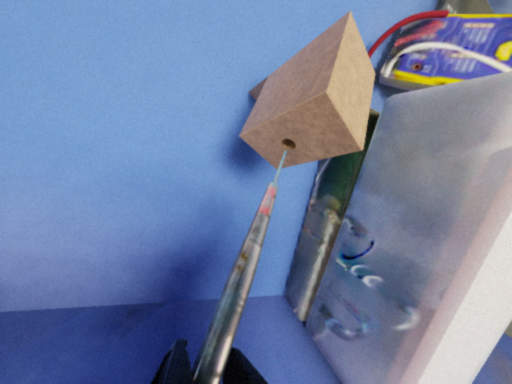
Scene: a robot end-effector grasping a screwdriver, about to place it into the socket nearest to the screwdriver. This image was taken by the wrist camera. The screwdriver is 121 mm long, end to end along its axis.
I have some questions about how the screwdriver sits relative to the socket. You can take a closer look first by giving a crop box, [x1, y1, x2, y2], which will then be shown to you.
[250, 90, 350, 190]
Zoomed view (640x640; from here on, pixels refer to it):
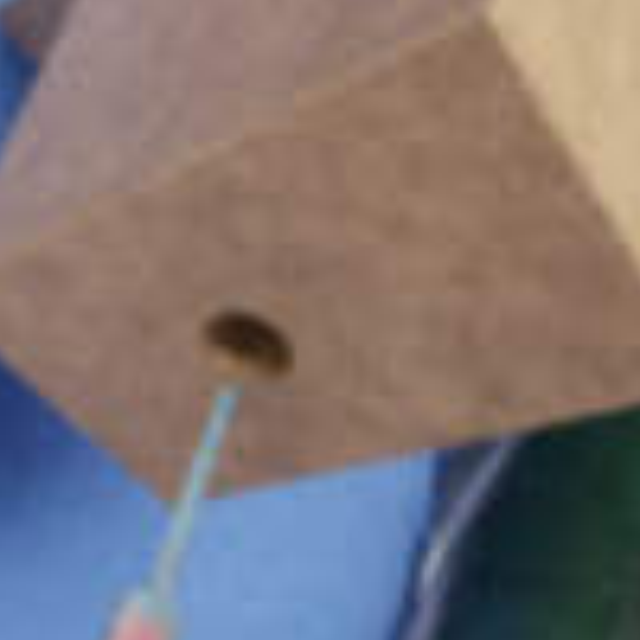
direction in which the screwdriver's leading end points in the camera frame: [0.34, -0.86, 0.37]
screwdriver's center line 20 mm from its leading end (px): (149, 619)
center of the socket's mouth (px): (248, 346)
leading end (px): (229, 392)

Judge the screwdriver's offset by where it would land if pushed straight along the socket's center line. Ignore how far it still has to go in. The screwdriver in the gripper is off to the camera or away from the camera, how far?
Away from the camera, 2.8 mm.

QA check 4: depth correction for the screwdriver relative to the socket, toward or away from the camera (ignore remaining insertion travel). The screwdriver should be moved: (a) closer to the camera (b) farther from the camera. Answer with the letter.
a
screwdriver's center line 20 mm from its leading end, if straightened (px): (149, 620)
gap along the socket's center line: 2.3 mm
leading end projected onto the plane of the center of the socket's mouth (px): (238, 368)
